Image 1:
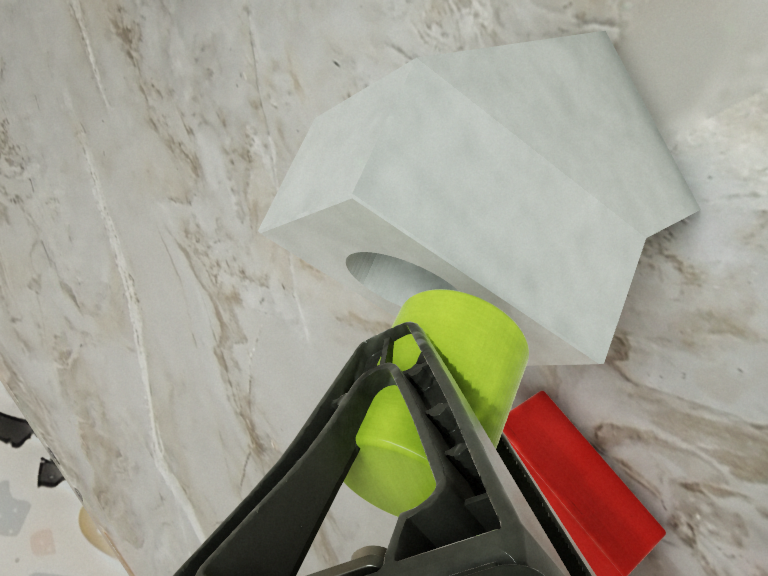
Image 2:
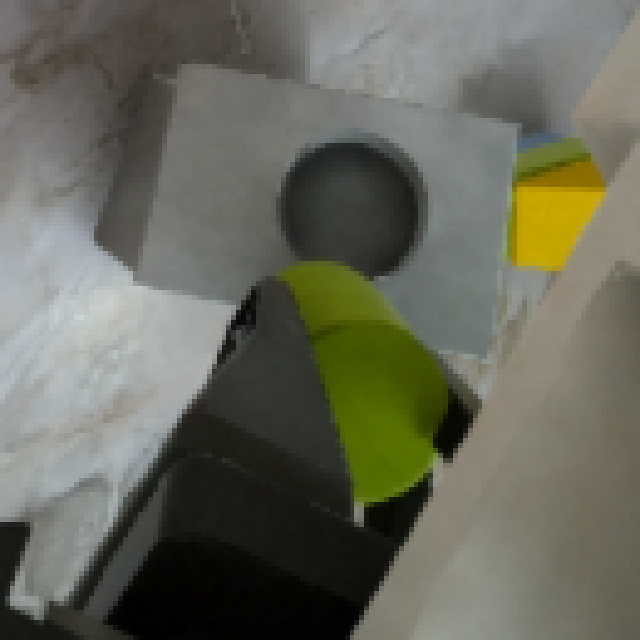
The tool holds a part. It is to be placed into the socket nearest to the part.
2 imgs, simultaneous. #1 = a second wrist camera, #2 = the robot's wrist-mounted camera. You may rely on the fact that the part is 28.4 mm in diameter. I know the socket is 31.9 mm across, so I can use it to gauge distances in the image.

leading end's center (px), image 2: [318, 334]
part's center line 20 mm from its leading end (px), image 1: [431, 410]
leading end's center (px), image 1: [464, 333]
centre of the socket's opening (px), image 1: [407, 286]
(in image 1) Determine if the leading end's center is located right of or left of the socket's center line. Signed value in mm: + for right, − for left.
+16
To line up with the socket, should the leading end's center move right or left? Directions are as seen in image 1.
left
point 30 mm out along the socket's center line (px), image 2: [365, 190]
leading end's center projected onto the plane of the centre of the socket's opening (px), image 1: [484, 282]
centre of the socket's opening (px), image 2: [352, 204]
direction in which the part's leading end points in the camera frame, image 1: [0.38, -0.72, 0.58]
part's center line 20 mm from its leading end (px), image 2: [338, 372]
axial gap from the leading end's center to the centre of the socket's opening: 12 mm
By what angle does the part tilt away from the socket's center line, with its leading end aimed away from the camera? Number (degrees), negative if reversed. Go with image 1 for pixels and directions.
+17
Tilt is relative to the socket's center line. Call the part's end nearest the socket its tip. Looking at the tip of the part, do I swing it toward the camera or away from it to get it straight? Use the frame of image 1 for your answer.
Toward
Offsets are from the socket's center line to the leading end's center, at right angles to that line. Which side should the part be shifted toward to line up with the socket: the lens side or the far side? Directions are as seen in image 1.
the far side
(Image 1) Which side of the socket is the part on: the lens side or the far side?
the lens side
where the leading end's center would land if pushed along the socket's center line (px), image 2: [315, 331]
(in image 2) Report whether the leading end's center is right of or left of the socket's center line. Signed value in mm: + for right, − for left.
-9
